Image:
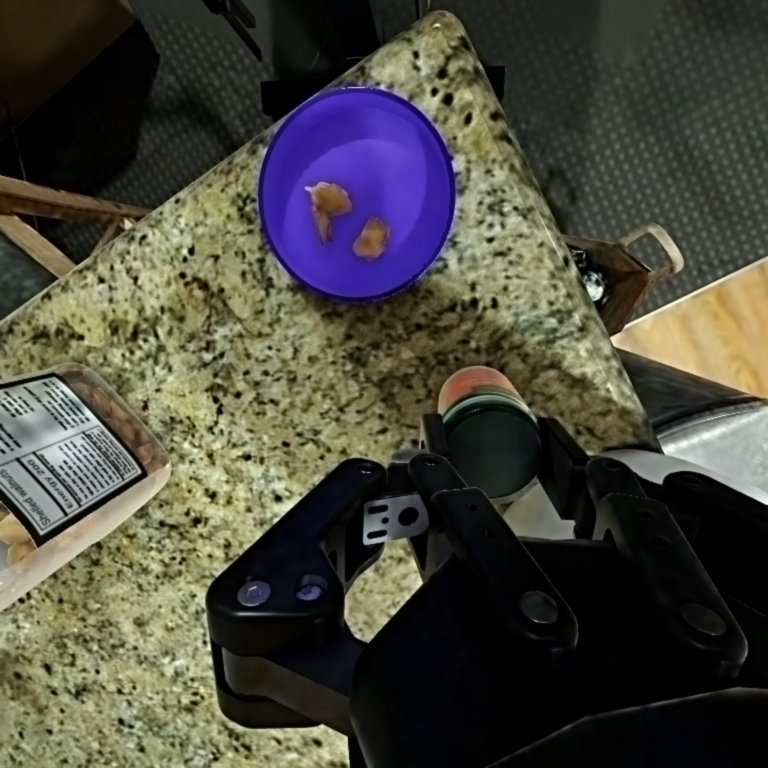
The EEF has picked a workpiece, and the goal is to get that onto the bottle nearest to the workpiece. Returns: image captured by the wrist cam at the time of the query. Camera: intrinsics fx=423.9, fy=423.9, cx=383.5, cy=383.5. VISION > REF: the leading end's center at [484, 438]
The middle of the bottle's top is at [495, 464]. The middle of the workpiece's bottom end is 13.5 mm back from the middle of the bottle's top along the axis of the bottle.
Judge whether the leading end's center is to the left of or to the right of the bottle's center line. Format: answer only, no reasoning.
left
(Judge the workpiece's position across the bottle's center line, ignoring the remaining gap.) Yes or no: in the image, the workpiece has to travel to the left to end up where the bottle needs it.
No
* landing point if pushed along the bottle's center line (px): [481, 427]
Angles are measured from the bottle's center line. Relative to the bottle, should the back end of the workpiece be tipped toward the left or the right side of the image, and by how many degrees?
Toward the left side, 3 degrees
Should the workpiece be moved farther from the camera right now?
Yes
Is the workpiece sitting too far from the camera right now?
No
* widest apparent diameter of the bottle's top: 89 px
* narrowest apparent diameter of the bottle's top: 79 px
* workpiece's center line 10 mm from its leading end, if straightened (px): [487, 447]
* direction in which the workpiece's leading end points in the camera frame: [0.04, -0.33, 0.94]
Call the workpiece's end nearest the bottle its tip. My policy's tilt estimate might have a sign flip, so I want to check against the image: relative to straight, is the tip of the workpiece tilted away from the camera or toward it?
The tip is tilted toward the camera.
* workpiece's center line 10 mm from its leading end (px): [489, 450]
